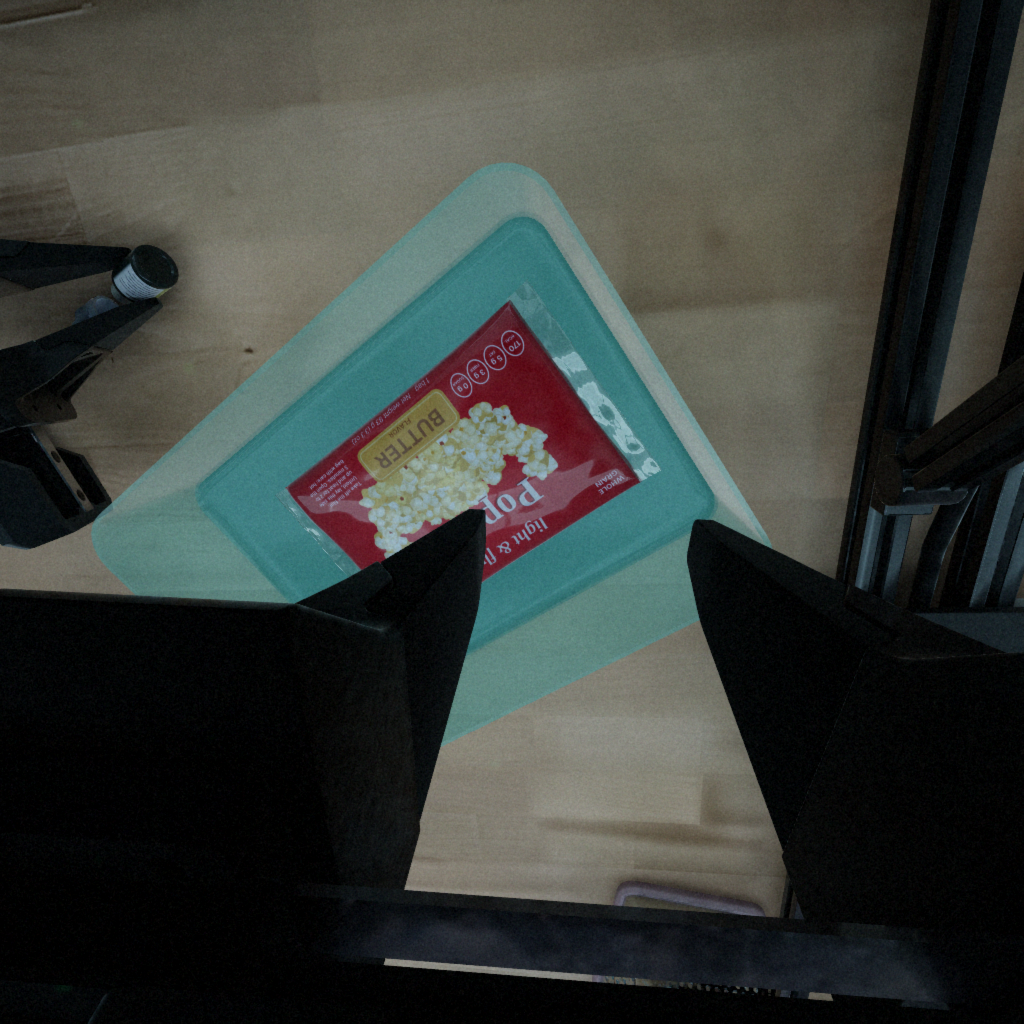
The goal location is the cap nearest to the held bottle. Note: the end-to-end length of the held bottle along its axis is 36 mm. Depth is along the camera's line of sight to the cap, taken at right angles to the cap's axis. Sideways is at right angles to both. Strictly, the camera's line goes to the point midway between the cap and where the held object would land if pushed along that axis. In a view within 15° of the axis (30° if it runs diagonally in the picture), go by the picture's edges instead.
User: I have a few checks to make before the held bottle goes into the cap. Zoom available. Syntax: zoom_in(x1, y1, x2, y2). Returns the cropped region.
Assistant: zoom_in(60, 230, 220, 390)
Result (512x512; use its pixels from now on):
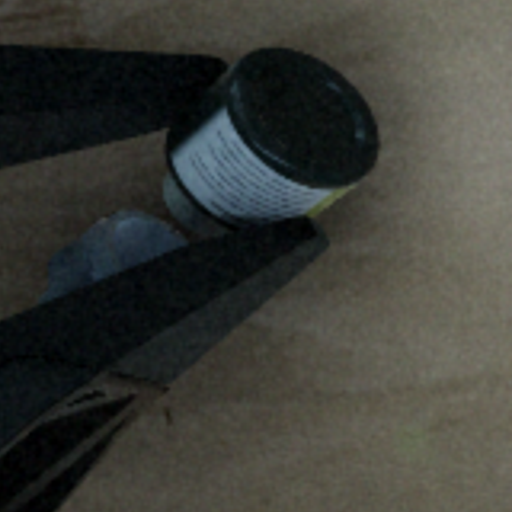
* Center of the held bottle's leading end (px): [205, 202]
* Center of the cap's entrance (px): [161, 266]
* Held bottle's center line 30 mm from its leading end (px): [291, 130]
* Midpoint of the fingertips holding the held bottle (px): [285, 155]
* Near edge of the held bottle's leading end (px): [175, 217]
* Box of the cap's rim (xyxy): [114, 218, 207, 313]
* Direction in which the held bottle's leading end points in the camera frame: [-0.82, 0.11, 0.56]
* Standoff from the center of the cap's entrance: 12.1 mm
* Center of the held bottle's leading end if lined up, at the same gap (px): [222, 238]
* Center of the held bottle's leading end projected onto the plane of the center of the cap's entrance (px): [143, 230]

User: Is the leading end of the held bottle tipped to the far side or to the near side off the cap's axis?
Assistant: Far side

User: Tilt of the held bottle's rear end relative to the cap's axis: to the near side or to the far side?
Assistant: Near side
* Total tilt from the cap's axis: 22°
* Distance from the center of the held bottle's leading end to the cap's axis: 5.4 mm
